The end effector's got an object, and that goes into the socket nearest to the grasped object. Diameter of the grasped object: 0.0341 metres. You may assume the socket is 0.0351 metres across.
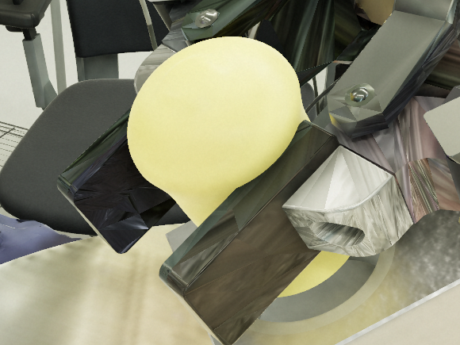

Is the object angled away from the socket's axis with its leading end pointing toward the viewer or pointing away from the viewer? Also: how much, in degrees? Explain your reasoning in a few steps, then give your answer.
Leading end at (285, 226)
30 mm back along its center line: (231, 143)
If it were straight, that would be at (235, 120)
The difference has a component of 16.9 px toward the viewer
At about 3.06 px/mm, that's 16.9 / 3.06 = 5.5 mm
Its back end leans asin(5.5 / 30) = 11° that way, so its leading end points away from the viewer
=> 11 degrees away

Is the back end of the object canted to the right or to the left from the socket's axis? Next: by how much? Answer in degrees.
5 degrees left

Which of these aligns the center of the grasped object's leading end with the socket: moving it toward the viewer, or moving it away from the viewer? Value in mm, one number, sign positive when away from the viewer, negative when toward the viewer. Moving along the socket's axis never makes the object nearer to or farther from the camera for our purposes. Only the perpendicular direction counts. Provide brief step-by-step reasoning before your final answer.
Leading end at (285, 226), socket at (300, 256)
Gap along the axis ≈ 9.5 mm
Pushed straight in, it lands at (300, 255)
Its miss has a component of 1.5 px away from the viewer
Scale that way ≈ 3.23 px/mm
Offset = 1.5 / 3.23 = 0.5 mm
=> -0.5
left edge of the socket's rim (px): (227, 291)
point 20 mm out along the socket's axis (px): (269, 192)
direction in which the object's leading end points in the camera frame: [0.42, 0.53, 0.74]
